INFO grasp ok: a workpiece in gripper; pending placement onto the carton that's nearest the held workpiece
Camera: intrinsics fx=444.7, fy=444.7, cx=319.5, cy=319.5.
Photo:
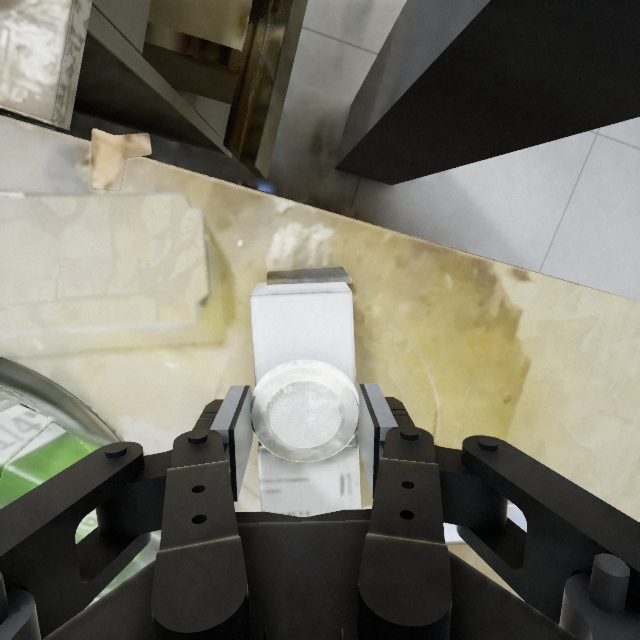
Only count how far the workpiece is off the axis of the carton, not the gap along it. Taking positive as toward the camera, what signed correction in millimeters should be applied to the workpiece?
+10 mm
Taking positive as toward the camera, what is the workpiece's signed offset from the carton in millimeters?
-10 mm
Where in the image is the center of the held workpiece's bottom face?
(305, 408)
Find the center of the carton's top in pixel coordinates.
(306, 375)
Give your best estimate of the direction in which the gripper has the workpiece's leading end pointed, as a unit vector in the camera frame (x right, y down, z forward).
[-0.03, -0.31, 0.95]
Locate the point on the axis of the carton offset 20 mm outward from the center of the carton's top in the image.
(307, 396)
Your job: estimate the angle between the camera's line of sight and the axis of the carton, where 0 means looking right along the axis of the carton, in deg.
21 degrees
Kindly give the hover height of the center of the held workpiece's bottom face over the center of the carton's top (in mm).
8 mm
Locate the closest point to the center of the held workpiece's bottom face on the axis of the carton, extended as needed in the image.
(306, 382)
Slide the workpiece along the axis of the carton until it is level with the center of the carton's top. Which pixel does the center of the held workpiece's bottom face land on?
(304, 400)
